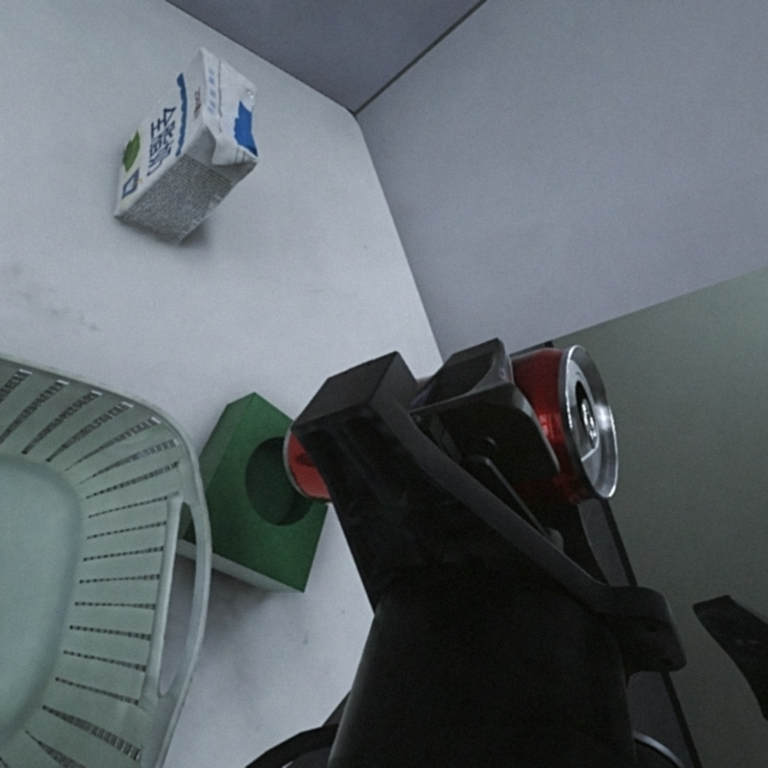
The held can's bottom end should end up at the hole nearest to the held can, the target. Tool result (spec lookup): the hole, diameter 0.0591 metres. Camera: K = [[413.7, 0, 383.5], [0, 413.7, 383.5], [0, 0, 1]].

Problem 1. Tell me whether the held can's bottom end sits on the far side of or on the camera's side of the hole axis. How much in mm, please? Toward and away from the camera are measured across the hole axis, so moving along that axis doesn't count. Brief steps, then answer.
Leading end at x=320, y=453, hole at x=283, y=479
Gap along the axis ≈ 53.7 mm
Pushed straight in, it lands at x=264, y=468
Its miss has a component of 16.5 px towards the camera
Scale that way ≈ 1.25 px/mm
Offset = 16.5 / 1.25 = 13.2 mm
Final answer: Camera's side, 13.2 mm
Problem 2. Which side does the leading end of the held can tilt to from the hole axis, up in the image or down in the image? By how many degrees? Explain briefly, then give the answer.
Leading end at x=320, y=453
50 mm back along its center line: x=385, y=445
If it were straight, that would be at x=387, y=435
The difference has a component of 9.7 px down in the image
At about 2.0 px/mm, that's 9.7 / 2.0 = 4.8 mm
Its tail end leans asin(4.8 / 50) = 6° that way, so its leading end points up in the image
Final answer: Up, 6 degrees
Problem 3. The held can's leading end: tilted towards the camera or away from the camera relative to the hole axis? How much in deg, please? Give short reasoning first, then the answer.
Leading end at x=320, y=453
50 mm back along its center line: x=385, y=445
If it were straight, that would be at x=387, y=435
The difference has a component of 3.9 px towards the camera
At about 1.2 px/mm, that's 3.9 / 1.2 = 3.2 mm
Its tail end leans asin(3.2 / 50) = 4° that way, so its leading end points away from the camera
Final answer: Away, 4 degrees
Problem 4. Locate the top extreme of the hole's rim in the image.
x=274, y=436
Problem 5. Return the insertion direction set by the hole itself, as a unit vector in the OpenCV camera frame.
[-0.77, 0.28, 0.58]
